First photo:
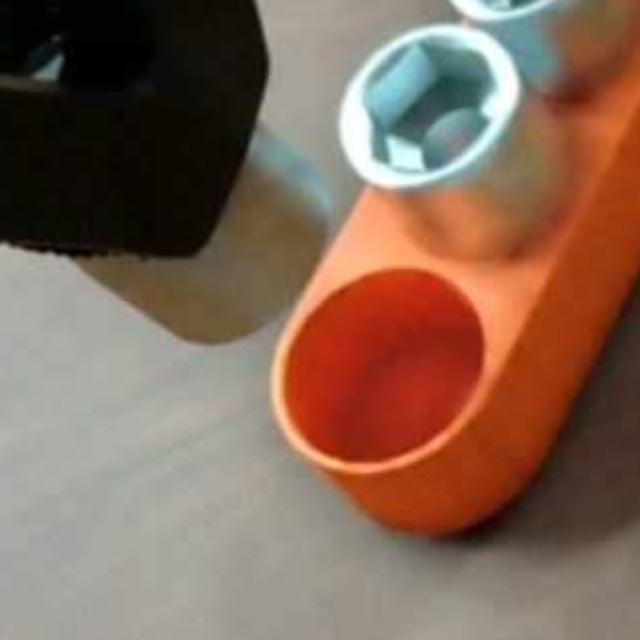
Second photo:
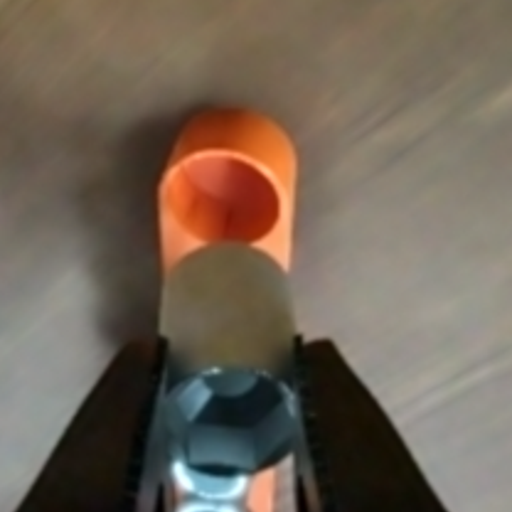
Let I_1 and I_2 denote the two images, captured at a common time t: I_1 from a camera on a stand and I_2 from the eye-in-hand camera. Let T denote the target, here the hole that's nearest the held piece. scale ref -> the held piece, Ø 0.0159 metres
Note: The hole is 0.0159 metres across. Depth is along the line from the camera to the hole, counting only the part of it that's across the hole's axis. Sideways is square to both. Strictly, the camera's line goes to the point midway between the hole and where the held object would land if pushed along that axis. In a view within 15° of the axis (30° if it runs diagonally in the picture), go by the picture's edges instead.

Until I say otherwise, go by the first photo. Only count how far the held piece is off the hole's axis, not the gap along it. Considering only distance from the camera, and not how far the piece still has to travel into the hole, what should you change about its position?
Move it closer to the camera

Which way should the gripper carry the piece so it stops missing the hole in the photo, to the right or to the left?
It should carry it to the right.

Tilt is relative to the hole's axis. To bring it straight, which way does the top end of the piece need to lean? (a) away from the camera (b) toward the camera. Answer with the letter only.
b

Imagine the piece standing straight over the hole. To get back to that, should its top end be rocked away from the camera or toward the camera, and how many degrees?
Toward the camera, 7 degrees.

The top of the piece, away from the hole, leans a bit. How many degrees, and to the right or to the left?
9° to the left

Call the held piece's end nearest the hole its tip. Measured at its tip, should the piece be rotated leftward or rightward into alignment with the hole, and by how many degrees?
Leftward, 9°

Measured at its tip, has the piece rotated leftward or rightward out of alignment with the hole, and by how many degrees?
Rightward, 9°
